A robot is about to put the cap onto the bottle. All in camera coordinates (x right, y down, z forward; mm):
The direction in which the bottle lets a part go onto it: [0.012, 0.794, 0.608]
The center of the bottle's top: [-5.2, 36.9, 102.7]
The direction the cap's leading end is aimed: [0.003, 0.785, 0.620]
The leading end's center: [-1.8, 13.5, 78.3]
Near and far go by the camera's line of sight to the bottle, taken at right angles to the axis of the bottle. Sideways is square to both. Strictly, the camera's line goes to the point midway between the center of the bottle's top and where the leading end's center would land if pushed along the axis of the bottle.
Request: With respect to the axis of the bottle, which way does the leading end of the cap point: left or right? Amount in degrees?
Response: 0°
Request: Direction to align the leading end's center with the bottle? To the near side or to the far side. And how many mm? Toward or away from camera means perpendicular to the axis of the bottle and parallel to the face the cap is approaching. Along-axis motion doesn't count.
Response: far side, 5.4 mm
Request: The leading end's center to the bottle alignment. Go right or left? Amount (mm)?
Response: left, 3.4 mm
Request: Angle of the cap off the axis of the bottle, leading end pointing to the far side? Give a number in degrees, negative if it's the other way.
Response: +1
